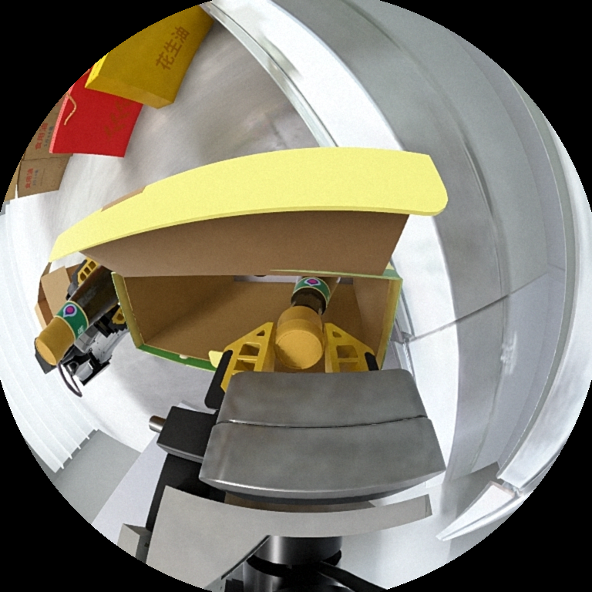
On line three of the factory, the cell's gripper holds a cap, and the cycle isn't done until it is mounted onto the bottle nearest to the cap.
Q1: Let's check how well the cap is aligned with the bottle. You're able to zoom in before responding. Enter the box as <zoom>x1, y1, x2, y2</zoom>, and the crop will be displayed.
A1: <zoom>250, 280, 350, 380</zoom>
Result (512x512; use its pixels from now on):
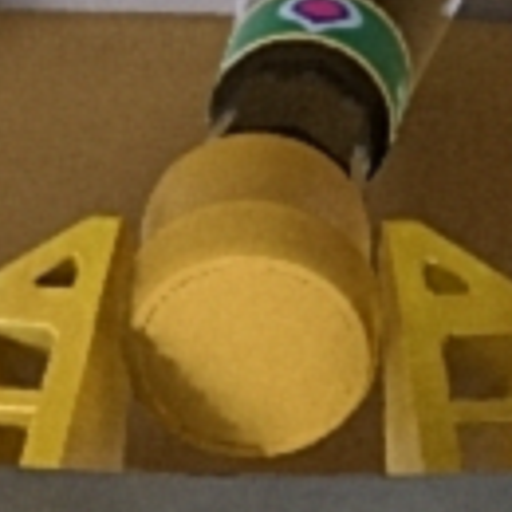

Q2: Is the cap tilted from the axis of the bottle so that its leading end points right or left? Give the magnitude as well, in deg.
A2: left, 7 degrees

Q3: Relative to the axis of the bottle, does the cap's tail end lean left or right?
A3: right

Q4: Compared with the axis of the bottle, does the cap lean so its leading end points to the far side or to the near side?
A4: far side

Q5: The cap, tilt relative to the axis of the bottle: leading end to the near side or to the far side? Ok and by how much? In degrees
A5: far side, 5 degrees
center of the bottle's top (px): (271, 201)
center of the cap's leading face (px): (255, 237)
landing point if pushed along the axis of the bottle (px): (269, 199)
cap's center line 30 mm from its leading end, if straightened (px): (212, 351)
